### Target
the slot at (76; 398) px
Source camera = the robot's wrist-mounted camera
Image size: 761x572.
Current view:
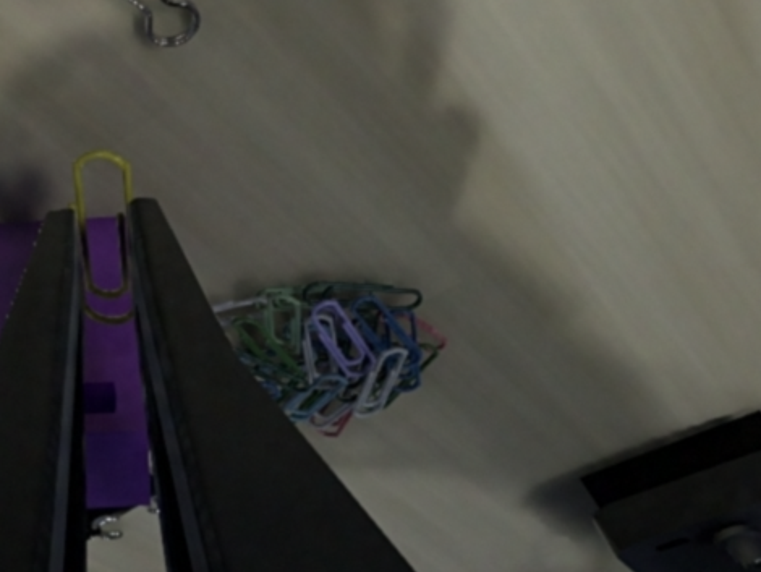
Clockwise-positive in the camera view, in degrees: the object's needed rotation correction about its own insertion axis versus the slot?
-9°

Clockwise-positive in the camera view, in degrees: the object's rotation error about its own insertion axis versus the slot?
9°

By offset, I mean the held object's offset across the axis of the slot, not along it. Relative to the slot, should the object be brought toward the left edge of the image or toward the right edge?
It should be brought toward the left edge.

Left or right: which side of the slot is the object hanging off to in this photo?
right

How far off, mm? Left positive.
-8 mm

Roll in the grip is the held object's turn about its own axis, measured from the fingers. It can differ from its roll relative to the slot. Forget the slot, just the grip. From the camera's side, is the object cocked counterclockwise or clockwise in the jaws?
clockwise

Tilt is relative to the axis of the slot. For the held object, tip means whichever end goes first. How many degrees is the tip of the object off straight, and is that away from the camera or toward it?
3°, toward the camera

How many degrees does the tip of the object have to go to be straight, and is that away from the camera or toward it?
3°, away from the camera

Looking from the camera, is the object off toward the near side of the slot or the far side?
Far side
